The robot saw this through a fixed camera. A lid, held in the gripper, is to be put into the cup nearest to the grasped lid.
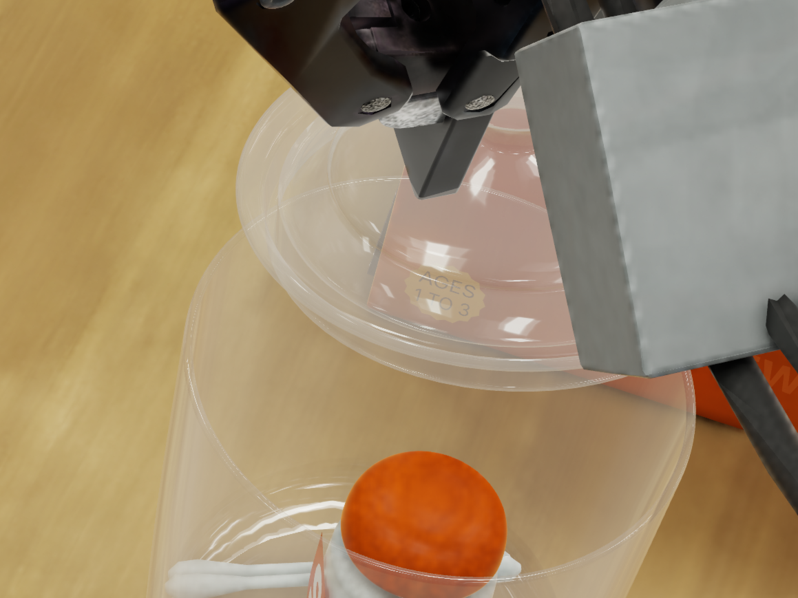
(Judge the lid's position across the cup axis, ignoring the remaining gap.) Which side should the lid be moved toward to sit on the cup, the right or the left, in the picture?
left
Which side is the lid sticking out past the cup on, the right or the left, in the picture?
right
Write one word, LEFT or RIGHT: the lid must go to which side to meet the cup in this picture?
LEFT
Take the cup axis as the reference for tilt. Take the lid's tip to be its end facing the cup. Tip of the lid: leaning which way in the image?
Right
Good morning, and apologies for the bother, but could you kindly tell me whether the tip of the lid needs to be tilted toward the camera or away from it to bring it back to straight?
Away
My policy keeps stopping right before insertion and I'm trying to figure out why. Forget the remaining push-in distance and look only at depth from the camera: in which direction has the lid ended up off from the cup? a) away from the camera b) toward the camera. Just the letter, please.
a
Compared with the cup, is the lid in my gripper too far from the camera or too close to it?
It's too far from the camera.
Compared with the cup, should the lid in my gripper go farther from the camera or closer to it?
It should go closer to the camera.
